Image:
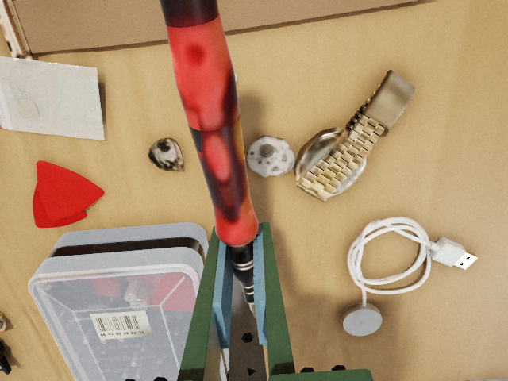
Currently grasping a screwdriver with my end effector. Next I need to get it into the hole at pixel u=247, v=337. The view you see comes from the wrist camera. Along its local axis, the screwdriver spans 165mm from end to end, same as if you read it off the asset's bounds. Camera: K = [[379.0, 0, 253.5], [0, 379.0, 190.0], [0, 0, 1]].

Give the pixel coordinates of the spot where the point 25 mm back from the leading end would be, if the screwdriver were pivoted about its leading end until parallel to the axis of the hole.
[249, 283]
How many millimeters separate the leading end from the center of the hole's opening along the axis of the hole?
8.6 mm
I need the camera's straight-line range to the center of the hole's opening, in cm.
21.2 cm
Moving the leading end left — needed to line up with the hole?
Yes
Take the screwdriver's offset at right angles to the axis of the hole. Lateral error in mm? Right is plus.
6.6 mm
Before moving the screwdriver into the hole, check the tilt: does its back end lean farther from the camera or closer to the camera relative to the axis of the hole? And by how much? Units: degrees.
11 degrees closer
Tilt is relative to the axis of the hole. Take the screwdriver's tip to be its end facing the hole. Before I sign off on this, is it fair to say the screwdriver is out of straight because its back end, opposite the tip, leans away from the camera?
No
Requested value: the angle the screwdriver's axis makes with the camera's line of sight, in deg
31
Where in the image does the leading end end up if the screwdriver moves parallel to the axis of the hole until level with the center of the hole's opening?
[258, 329]
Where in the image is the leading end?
[256, 318]
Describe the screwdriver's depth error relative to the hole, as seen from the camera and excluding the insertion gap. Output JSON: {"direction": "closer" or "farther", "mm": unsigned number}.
{"direction": "farther", "mm": 3.1}
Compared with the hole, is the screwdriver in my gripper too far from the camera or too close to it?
It's too far from the camera.
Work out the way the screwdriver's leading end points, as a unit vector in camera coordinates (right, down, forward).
[0.12, 0.75, 0.65]
